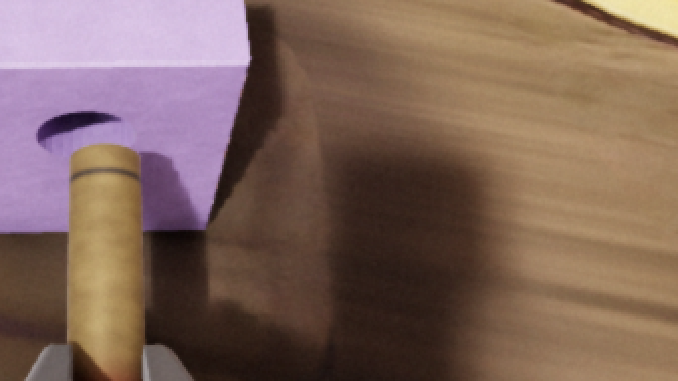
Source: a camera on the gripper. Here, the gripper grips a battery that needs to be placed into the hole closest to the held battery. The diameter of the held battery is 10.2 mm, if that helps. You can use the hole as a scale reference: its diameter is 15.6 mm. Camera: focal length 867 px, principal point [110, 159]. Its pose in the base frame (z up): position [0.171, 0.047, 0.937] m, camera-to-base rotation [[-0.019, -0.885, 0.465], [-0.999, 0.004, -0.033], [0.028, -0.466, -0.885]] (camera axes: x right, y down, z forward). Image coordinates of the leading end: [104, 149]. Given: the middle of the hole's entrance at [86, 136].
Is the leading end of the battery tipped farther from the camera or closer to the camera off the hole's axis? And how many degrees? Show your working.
Leading end at [104, 149]
30 mm back along its center line: [106, 360]
If it were straight, that would be at [108, 357]
The difference has a component of 4.2 px farther from the camera
At about 2.04 px/mm, that's 4.2 / 2.04 = 2.1 mm
Its tail end leans asin(2.1 / 30) = 4° that way, so its leading end points closer to the camera
Final answer: closer, 4 degrees
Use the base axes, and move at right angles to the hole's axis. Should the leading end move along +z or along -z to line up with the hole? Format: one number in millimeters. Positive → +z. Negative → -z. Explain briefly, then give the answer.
Move right ≈ -2.7 mm, along [0.00, -1.00, 0.02]
Move farther from the camera ≈ 9.9 mm, along [0.00, -0.02, -1.00]
z: -2.7 × 0.02 + 9.9 × -1.0 = -10.0 mm
Final answer: -10.0
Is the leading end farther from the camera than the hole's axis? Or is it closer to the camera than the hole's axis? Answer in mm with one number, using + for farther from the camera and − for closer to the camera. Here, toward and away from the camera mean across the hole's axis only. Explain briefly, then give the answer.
Leading end at [104, 149], hole at [86, 136]
Gap along the axis ≈ 7.6 mm
Pushed straight in, it lands at [104, 104]
Its miss has a component of 32.6 px closer to the camera
Scale that way ≈ 3.31 px/mm
Offset = 32.6 / 3.31 = 9.8 mm
Final answer: -9.8
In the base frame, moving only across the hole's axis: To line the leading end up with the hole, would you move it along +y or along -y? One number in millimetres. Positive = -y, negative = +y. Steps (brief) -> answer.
Move right ≈ -2.7 mm, along [0.00, -1.00, 0.02]
Move farther from the camera ≈ 9.9 mm, along [0.00, -0.02, -1.00]
y: -2.7 × -1.0 + 9.9 × -0.02 = 2.5 mm
Final answer: -2.5
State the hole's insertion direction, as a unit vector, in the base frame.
[1.00, 0.00, 0.00]
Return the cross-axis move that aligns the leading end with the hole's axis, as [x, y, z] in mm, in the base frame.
[0.0, 2.5, -9.9]
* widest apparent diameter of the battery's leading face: 70 px
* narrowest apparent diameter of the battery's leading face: 29 px
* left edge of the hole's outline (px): [36, 137]
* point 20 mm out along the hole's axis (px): [87, 256]
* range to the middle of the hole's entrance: 13.6 cm
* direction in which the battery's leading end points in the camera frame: [-0.01, -0.91, 0.40]
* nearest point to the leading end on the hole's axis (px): [86, 180]
